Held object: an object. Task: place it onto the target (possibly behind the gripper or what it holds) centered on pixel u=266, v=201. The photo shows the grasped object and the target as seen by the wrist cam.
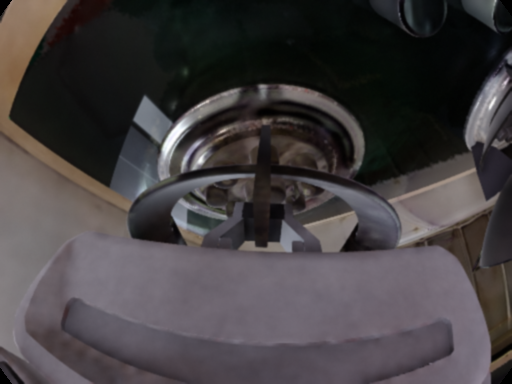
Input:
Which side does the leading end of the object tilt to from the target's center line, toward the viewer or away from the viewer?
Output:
Away
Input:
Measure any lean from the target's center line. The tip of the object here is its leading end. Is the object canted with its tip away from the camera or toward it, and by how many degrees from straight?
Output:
Tip away from the camera, 9°
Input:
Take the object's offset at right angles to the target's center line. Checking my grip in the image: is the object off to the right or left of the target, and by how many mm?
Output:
Left, 5.2 mm
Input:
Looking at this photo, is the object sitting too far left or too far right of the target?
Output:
It's sitting too far left.
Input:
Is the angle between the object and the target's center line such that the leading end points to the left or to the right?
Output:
Right
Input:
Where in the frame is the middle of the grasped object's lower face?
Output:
(264, 220)
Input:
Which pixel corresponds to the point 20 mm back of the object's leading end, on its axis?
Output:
(263, 238)
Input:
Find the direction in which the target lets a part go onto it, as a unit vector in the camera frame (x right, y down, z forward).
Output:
[-0.09, -0.85, 0.51]
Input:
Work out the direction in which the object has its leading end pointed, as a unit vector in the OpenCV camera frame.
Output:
[0.06, -0.77, 0.63]
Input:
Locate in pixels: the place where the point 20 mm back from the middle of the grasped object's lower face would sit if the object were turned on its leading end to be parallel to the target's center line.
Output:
(266, 239)
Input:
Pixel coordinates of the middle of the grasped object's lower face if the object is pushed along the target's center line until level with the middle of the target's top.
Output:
(262, 201)
